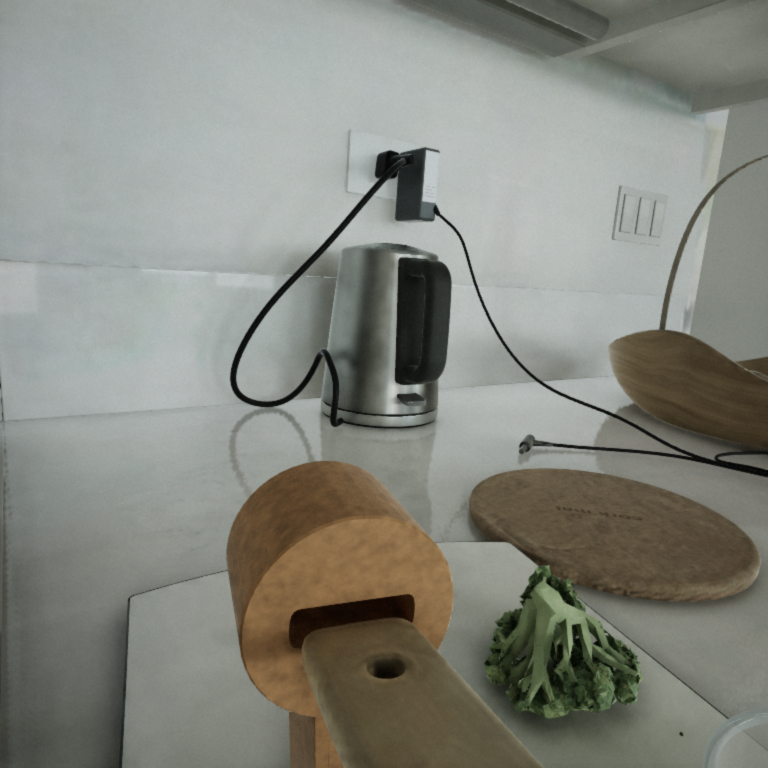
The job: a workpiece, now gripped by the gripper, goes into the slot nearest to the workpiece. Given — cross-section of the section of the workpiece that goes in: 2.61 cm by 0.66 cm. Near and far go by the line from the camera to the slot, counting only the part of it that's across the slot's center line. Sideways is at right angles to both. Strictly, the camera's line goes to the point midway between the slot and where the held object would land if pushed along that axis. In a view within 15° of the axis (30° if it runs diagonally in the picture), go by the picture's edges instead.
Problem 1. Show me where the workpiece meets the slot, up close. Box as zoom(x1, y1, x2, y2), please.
zoom(180, 448, 500, 768)
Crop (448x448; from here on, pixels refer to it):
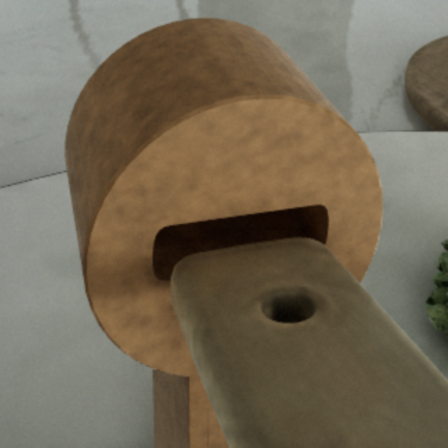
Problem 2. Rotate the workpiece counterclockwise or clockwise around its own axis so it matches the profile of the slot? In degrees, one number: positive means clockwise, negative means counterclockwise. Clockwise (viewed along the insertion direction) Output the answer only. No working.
0
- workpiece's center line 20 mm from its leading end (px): [287, 329]
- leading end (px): [242, 259]
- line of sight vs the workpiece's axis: 32°
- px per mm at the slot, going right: 6.5
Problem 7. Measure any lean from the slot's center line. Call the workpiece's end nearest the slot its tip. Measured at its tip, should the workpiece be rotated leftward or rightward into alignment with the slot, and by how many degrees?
Rightward, 5°
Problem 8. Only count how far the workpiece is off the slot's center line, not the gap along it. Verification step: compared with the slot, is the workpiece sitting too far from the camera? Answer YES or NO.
YES
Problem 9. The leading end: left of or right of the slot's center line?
left
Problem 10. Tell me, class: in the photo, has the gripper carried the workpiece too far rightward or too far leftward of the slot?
It has carried it too far leftward.
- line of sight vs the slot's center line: 39°
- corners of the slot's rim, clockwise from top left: [153, 227], [330, 202], [326, 254], [151, 283]
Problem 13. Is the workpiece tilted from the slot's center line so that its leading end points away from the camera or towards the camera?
away
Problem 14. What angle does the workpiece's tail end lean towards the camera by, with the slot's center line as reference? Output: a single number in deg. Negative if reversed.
8
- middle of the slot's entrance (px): [243, 241]
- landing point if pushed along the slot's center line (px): [241, 257]
